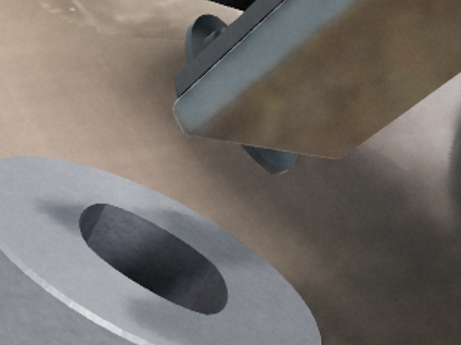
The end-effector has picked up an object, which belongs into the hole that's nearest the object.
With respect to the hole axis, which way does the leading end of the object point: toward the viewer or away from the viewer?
Away
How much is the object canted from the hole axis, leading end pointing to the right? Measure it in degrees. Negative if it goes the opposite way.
-23
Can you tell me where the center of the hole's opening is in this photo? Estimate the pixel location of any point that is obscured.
(154, 256)
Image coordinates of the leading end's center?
(240, 94)
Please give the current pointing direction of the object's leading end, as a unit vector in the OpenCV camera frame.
[-0.75, 0.51, 0.43]
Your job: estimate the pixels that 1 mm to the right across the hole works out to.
7.6
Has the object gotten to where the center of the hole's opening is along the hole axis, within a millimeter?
No
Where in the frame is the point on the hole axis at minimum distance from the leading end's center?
(240, 95)
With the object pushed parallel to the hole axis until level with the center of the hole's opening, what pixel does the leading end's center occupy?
(154, 255)
